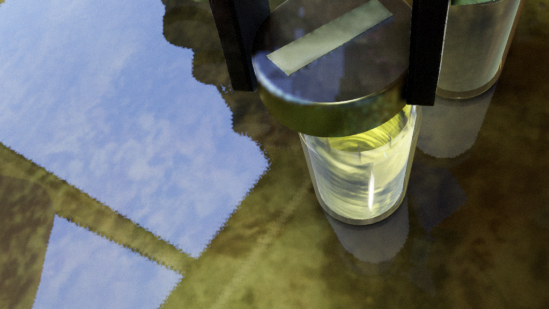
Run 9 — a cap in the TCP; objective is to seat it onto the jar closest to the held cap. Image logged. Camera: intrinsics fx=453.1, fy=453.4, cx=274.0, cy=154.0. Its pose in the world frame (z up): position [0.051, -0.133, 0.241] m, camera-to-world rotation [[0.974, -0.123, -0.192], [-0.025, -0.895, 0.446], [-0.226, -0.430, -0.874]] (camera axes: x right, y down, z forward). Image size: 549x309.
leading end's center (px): [336, 71]
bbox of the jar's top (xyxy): [294, 42, 418, 145]
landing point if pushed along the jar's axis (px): [341, 102]
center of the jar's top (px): [355, 90]
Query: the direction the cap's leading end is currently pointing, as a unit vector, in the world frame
[-0.03, -0.11, -0.99]
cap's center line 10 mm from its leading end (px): [333, 46]
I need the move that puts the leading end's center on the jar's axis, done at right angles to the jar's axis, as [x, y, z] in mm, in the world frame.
[4.5, 3.8, 0.0]
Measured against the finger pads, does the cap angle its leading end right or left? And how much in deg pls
left, 3 deg
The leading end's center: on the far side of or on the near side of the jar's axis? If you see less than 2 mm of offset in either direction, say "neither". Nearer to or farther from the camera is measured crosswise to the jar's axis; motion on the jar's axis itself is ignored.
near side
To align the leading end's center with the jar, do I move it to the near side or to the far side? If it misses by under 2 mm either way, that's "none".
far side
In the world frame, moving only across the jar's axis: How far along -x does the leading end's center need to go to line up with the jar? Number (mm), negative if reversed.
-4.5
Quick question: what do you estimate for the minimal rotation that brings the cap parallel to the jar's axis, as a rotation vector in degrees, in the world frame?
[6, -2, 0]
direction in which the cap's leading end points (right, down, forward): [0.20, 0.53, 0.83]
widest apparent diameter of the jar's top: 126 px
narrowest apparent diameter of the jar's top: 102 px
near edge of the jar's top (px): [363, 145]
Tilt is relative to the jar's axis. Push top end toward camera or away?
toward
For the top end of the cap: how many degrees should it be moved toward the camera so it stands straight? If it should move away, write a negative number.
+6°
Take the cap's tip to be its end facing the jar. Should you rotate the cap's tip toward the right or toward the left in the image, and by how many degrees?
Toward the right, 2°
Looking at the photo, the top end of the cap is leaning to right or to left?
right
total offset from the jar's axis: 5.9 mm
